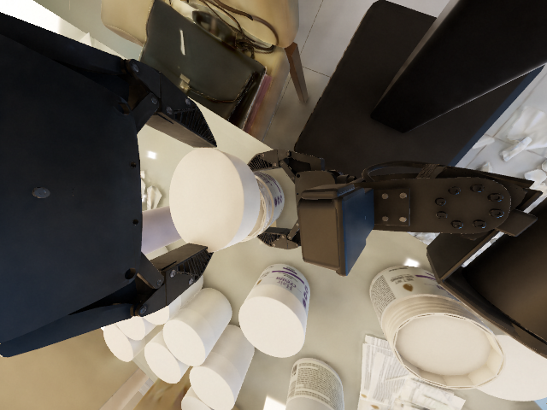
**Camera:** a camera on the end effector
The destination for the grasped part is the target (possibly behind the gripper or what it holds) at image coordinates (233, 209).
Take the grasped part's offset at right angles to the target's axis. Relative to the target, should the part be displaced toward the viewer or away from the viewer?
Away from the viewer
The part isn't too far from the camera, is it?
No, it isn't.
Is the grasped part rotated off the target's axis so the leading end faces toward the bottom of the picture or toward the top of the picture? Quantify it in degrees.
10° down
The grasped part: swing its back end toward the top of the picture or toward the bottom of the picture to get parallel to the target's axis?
down
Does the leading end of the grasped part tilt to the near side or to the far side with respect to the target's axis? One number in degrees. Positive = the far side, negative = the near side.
-5
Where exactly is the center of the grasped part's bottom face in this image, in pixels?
(221, 200)
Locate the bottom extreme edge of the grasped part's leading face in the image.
(231, 244)
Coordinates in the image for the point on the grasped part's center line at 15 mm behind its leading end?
(210, 200)
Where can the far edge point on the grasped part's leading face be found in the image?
(191, 211)
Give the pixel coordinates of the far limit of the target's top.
(206, 217)
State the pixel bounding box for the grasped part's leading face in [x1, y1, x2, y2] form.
[190, 153, 260, 245]
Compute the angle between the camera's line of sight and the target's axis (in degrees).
34
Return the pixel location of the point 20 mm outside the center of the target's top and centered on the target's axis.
(224, 212)
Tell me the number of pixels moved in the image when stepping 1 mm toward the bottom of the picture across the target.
0.7
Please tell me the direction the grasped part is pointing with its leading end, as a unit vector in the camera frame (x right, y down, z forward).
[0.43, -0.04, 0.90]
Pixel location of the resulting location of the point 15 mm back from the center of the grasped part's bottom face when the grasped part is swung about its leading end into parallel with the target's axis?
(212, 202)
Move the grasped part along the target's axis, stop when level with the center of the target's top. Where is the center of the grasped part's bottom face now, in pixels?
(237, 195)
